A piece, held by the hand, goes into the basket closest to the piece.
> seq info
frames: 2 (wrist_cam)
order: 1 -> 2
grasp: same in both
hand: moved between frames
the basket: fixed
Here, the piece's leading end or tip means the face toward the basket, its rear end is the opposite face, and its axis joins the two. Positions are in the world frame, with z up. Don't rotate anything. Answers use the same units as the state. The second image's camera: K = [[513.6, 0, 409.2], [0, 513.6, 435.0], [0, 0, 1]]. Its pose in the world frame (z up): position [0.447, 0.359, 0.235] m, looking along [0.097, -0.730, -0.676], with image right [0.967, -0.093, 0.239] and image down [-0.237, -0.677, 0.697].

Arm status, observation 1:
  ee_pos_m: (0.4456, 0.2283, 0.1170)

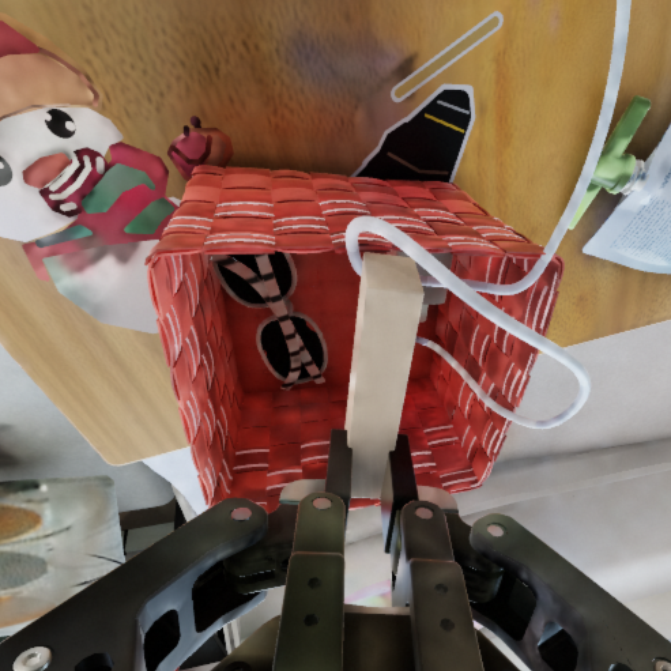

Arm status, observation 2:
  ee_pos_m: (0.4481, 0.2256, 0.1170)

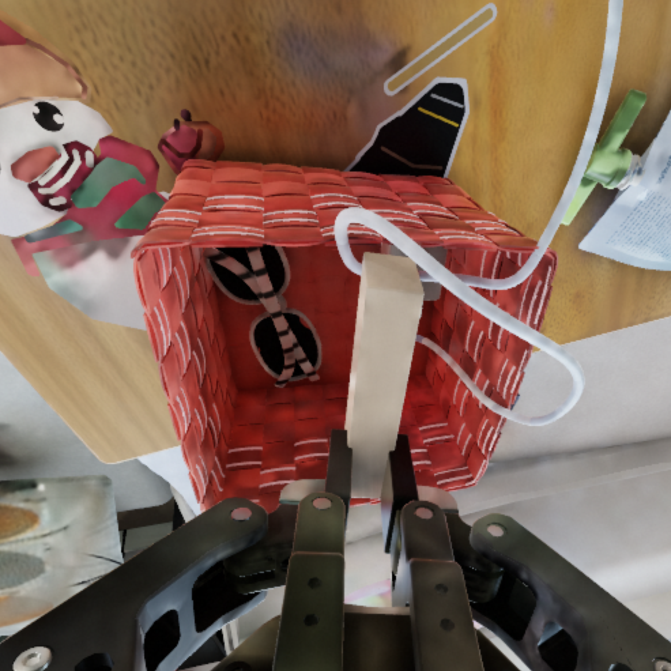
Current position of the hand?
(0.4481, 0.2256, 0.1170)

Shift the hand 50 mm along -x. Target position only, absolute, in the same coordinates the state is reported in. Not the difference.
(0.3981, 0.2256, 0.1170)
